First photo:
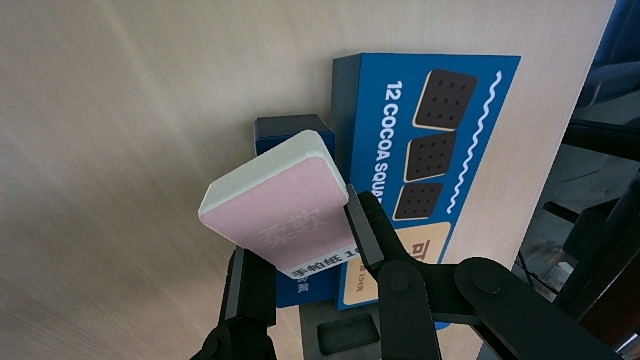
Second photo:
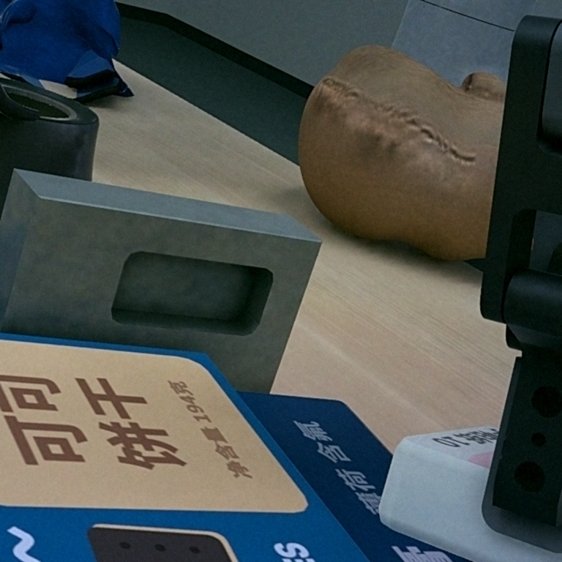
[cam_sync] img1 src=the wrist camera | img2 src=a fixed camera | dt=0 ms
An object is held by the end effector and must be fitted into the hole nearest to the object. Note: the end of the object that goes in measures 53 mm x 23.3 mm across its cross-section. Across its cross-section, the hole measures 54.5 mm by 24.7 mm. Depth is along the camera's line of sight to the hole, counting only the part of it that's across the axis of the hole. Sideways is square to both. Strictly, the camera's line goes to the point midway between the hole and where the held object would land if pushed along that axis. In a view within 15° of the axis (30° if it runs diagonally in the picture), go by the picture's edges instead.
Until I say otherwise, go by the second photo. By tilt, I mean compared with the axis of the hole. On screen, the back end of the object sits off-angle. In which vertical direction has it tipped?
Up
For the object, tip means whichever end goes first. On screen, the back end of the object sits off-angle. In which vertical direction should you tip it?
Down
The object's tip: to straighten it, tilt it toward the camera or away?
Away, by 17°.
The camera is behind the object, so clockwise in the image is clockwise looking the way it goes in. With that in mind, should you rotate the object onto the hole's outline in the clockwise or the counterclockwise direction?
Rotate it in the counterclockwise direction.
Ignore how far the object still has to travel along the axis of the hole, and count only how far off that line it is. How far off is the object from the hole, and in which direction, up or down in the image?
11 mm up
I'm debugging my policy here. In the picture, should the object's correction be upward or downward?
Downward
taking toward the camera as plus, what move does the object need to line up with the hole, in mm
+9 mm
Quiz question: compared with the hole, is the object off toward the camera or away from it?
Away from it
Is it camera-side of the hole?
No.
